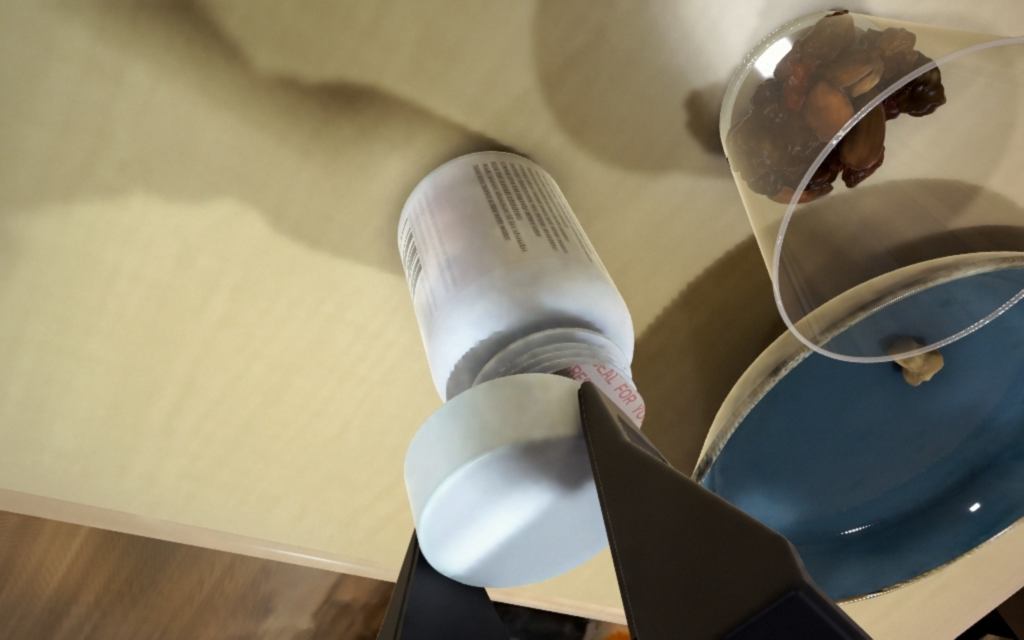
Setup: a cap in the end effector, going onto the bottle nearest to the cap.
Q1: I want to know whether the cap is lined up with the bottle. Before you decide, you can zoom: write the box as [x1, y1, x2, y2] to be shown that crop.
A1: [180, 50, 770, 640]
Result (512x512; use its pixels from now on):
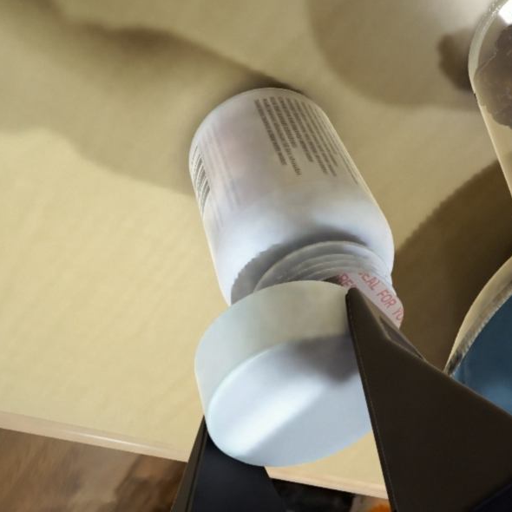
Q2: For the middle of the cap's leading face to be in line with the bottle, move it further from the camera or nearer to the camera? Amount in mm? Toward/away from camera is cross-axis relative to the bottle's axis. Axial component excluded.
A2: 9.2 mm further
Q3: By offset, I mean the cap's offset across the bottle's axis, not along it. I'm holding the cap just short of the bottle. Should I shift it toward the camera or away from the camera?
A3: I should shift it away from the camera.
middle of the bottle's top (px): (336, 331)
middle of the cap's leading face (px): (287, 350)
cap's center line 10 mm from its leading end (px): (297, 382)
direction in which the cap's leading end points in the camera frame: [-0.25, -0.61, 0.76]
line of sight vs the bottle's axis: 49 degrees
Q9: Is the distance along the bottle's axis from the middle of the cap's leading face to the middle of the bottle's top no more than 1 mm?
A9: no
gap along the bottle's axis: 8.1 mm
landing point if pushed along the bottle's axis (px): (279, 326)
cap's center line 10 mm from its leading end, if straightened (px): (297, 382)
